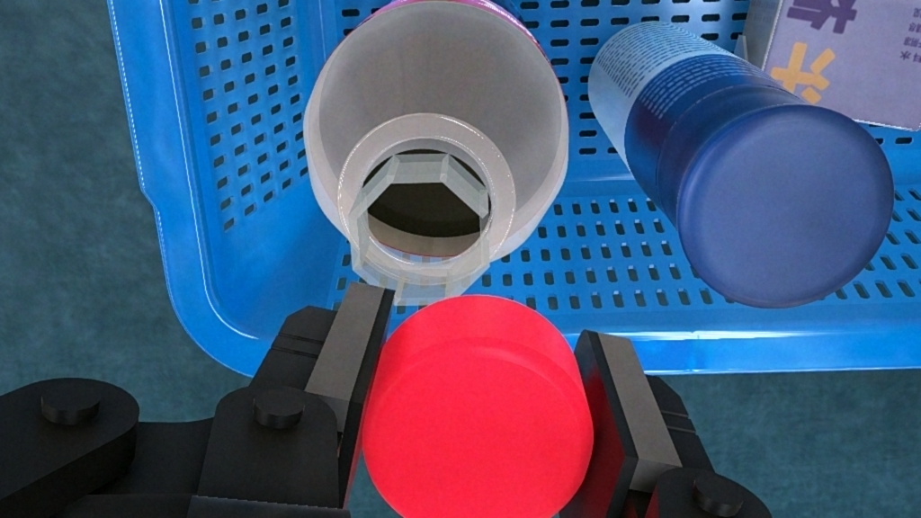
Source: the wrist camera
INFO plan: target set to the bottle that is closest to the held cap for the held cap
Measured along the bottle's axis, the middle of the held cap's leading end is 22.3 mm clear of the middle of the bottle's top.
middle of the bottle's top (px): (419, 241)
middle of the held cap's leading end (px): (476, 385)
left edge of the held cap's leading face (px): (373, 378)
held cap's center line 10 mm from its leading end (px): (477, 422)
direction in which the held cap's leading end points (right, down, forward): [0.00, -0.35, 0.94]
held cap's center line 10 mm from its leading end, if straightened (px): (476, 422)
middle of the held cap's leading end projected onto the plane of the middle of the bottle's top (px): (475, 319)
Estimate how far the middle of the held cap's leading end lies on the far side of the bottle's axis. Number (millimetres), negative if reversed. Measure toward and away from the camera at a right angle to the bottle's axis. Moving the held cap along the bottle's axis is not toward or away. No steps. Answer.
13
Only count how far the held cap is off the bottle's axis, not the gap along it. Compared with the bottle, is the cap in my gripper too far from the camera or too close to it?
It's too far from the camera.
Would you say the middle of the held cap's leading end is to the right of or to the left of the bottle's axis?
right
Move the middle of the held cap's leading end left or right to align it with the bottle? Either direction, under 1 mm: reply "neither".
left
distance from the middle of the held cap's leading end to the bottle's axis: 17 mm
